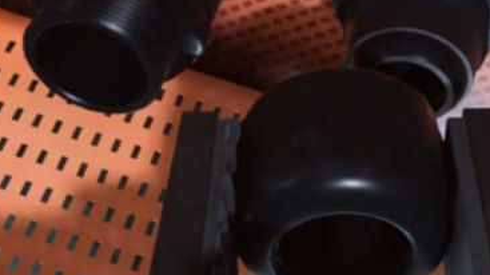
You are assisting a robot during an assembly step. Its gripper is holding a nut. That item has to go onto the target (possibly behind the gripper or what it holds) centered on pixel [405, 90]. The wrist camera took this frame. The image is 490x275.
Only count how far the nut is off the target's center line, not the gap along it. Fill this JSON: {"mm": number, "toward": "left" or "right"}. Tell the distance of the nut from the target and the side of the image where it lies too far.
{"mm": 11.1, "toward": "left"}

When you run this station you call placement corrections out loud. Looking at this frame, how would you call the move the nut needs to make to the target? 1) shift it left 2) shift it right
2

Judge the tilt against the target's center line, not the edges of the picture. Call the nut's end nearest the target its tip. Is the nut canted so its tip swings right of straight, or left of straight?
Left

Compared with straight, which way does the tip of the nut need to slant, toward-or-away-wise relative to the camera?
Toward the camera

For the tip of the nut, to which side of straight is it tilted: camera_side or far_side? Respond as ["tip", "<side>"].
["tip", "far_side"]

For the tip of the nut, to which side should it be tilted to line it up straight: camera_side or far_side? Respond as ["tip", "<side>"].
["tip", "camera_side"]
